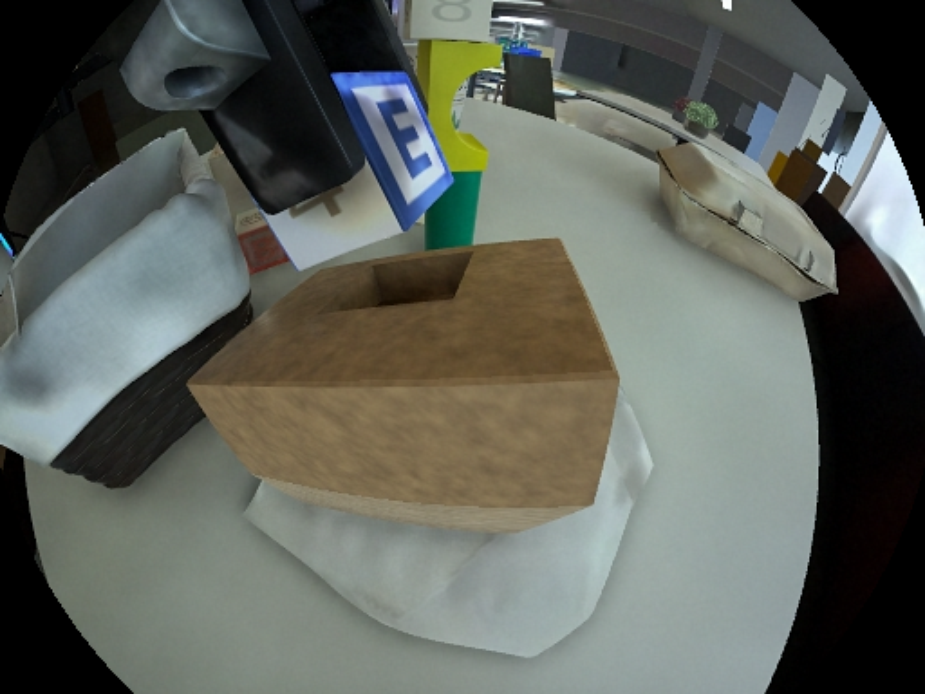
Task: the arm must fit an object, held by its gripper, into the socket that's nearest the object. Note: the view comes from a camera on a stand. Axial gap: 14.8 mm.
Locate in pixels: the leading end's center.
[378, 222]
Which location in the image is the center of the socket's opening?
[401, 278]
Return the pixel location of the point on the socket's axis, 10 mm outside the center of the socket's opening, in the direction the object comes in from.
[392, 238]
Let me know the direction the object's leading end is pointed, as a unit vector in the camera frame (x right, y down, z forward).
[0.36, 0.72, 0.60]
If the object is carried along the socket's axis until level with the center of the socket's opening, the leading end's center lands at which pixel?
[393, 282]
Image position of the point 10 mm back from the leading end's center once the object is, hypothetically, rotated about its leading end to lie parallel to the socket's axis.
[368, 179]
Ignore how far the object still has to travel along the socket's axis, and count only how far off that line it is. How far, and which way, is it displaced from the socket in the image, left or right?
2 mm left
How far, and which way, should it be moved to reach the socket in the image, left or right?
2 mm right
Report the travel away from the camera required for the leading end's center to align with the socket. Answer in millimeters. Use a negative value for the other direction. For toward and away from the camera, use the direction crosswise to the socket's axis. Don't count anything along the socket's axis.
1
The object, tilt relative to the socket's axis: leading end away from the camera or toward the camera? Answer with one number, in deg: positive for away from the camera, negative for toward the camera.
4.1
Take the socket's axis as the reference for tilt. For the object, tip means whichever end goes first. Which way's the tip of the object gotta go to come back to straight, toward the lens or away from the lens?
Toward
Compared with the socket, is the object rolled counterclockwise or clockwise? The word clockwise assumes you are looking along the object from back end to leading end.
Clockwise
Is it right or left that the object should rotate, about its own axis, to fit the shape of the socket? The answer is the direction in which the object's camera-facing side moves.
Right
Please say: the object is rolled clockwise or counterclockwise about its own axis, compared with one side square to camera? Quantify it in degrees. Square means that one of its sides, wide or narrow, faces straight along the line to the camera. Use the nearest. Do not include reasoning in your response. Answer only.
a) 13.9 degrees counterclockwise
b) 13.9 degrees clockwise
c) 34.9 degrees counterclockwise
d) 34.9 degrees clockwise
d
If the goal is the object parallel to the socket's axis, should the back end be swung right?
Yes
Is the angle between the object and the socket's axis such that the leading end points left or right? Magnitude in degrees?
Right, 13.2 degrees
